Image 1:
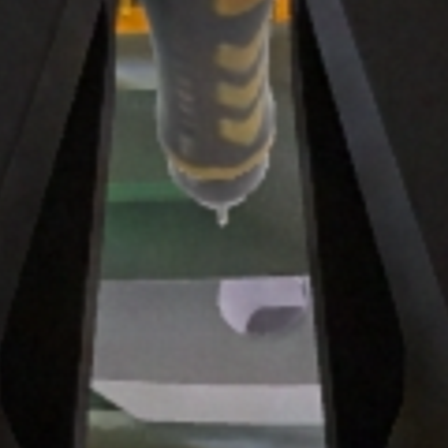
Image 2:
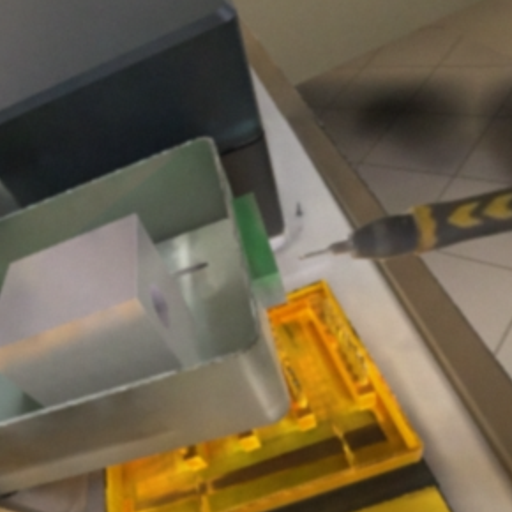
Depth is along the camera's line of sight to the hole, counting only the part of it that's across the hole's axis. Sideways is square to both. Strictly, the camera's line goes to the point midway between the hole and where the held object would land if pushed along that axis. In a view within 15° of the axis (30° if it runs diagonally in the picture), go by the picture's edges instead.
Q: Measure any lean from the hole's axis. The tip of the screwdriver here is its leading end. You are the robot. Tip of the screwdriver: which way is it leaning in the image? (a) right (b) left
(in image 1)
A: b
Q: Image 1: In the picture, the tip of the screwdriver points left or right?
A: left
